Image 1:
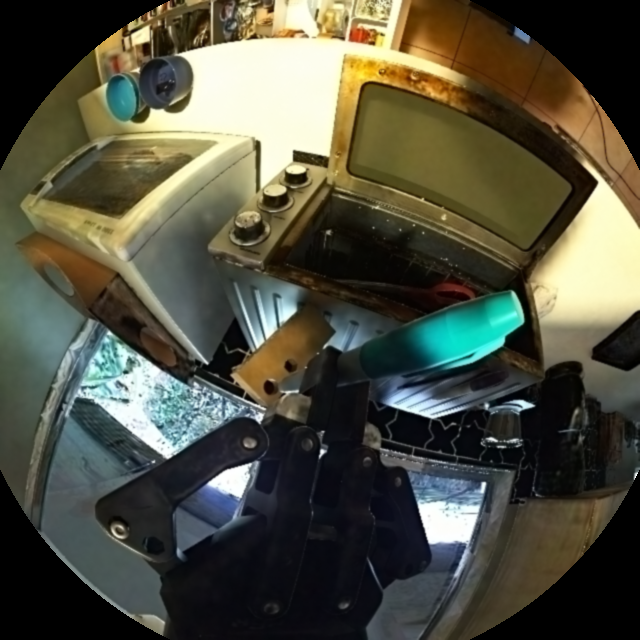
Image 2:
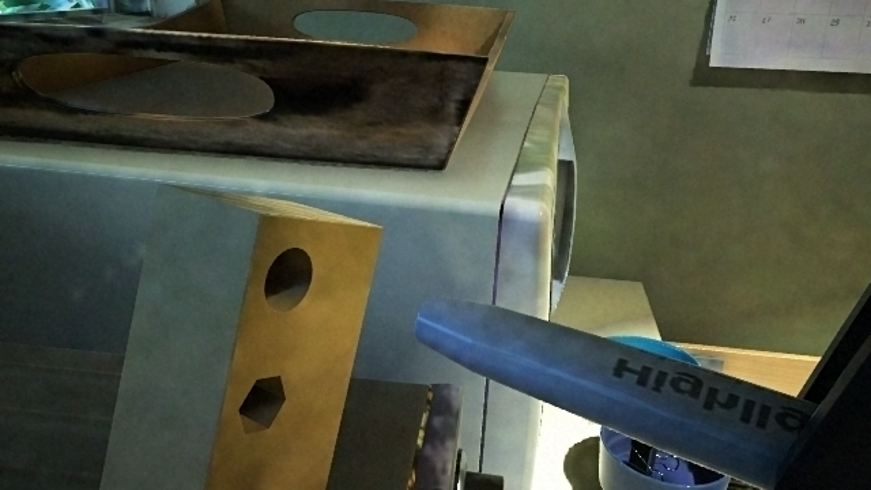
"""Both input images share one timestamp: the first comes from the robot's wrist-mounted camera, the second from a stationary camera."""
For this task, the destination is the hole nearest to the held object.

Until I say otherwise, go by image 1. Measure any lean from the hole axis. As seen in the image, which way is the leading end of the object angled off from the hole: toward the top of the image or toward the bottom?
bottom
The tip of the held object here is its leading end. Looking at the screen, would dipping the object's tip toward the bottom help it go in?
No
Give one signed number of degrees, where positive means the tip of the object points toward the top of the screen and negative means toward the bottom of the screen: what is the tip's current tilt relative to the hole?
-3.4
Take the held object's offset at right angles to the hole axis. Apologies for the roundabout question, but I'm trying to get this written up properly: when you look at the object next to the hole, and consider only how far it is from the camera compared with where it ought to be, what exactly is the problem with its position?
It's too close to the camera
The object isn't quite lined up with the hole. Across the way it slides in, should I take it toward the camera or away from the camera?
away
